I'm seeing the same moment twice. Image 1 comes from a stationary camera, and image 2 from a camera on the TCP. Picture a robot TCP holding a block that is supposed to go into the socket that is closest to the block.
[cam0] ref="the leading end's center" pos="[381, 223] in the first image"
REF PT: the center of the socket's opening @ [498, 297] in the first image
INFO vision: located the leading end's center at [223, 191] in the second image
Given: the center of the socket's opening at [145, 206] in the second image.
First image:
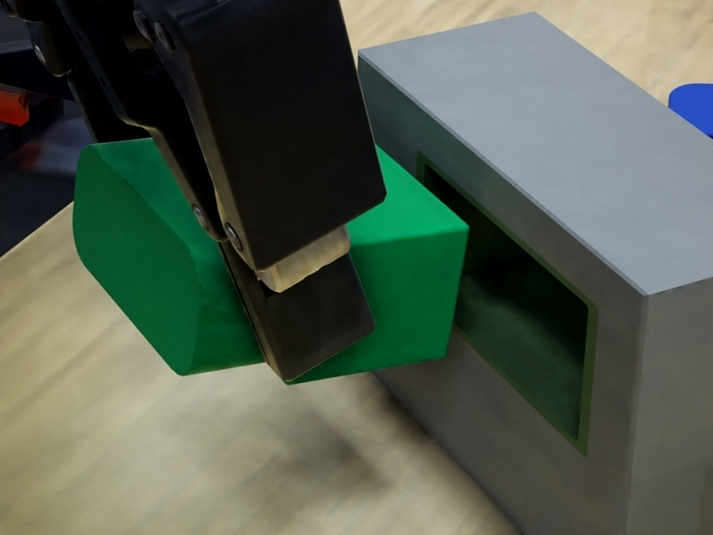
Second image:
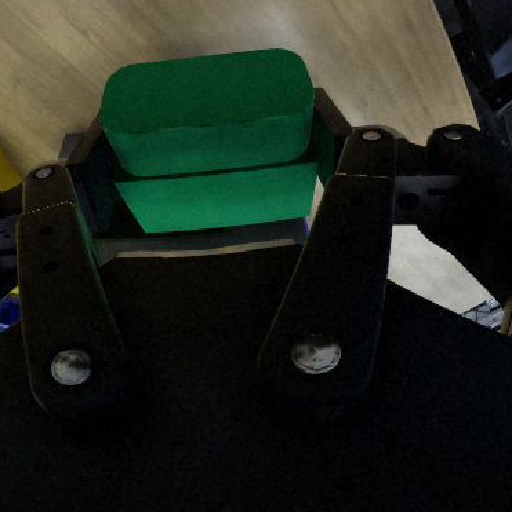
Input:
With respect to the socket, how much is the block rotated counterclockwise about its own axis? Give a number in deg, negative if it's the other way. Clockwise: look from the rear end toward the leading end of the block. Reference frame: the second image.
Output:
-1
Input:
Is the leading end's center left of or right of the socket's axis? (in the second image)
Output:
Right
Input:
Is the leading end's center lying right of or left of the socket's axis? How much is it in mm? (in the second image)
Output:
Right, 32.5 mm
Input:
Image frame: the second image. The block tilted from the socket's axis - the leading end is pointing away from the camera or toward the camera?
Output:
Away
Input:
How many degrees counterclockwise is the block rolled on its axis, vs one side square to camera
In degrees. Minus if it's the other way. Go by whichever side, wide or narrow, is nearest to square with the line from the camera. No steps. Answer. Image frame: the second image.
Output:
-6
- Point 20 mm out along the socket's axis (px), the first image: [413, 321]
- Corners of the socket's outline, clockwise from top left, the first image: [424, 162], [588, 306], [577, 443], [420, 290]
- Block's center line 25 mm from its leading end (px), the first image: [278, 237]
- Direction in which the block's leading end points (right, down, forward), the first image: [0.86, -0.13, 0.49]
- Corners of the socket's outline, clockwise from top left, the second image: [82, 181], [218, 171], [223, 232], [70, 239]
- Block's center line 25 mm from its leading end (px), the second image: [216, 155]
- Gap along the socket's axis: 9.1 mm
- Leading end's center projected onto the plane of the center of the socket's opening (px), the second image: [225, 204]
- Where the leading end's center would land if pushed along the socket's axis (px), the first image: [418, 213]
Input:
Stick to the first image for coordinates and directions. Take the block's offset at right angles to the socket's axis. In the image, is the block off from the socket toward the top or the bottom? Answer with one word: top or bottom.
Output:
top
